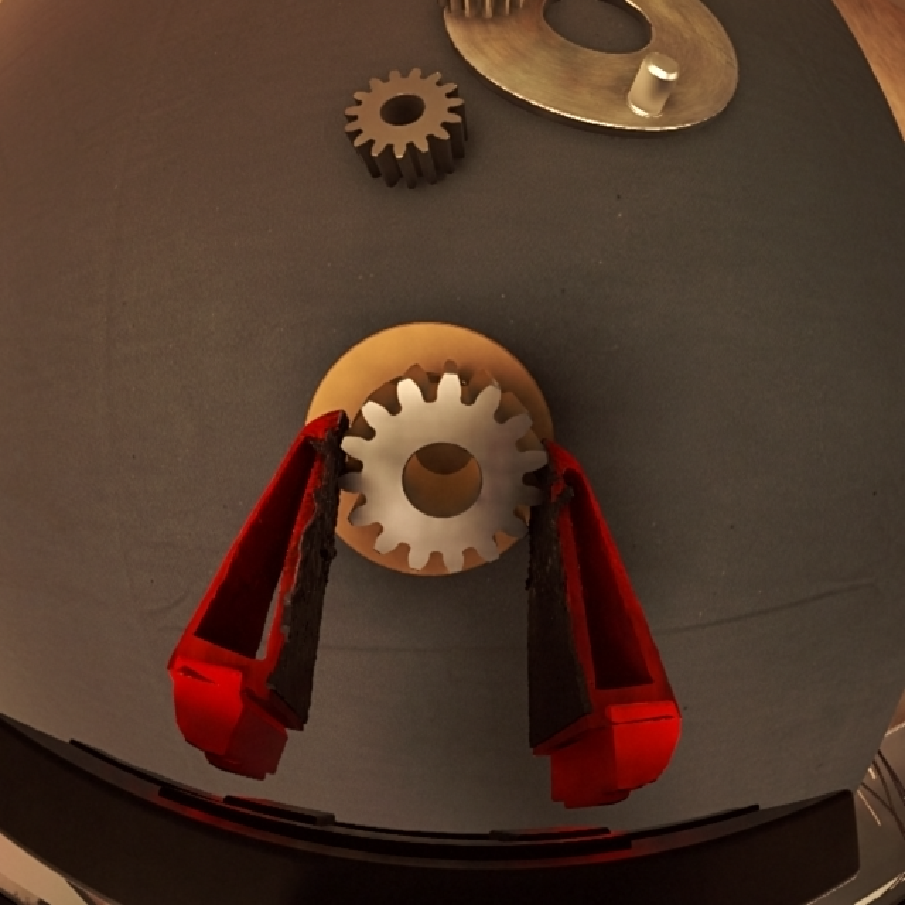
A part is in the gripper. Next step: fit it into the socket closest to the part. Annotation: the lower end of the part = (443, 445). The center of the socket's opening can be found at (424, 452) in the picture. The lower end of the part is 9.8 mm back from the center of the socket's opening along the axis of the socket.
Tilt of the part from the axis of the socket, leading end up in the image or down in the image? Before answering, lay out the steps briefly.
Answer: Leading end at (443, 445)
20 mm back along its center line: (442, 472)
If it were straight, that would be at (434, 453)
The difference has a component of 18.4 px down in the image
At about 4.87 px/mm, that's 18.4 / 4.87 = 3.8 mm
Its rear end leans asin(3.8 / 20) = 11° that way, so its leading end points up in the image
Answer: Up
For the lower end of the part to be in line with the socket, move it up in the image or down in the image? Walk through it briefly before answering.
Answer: Leading end at (443, 445), socket at (424, 452)
Gap along the axis ≈ 9.8 mm
Pushed straight in, it lands at (447, 442)
Its miss has a component of 10.4 px up in the image
Scale that way ≈ 3.7 px/mm
Offset = 10.4 / 3.7 = 2.8 mm
Answer: Down
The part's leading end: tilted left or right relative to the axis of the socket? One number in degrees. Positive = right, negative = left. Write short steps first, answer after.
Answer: Leading end at (443, 445)
20 mm back along its center line: (442, 472)
If it were straight, that would be at (434, 453)
The difference has a component of 7.9 px right
At about 4.88 px/mm, that's 7.9 / 4.88 = 1.6 mm
Its rear end leans asin(1.6 / 20) = 5° that way, so its leading end points left
Answer: -5
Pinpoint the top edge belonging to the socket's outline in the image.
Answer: (423, 371)
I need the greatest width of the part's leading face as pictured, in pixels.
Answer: 169
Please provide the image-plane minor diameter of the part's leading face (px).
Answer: 162
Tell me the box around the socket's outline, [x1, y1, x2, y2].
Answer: [347, 373, 503, 530]
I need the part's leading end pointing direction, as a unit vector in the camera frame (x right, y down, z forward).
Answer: [0.00, -0.29, 0.96]
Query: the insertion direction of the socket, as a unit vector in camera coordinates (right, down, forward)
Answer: [0.08, -0.10, 0.99]
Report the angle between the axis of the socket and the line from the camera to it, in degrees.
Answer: 10
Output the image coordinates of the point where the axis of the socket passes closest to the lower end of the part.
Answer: (418, 456)
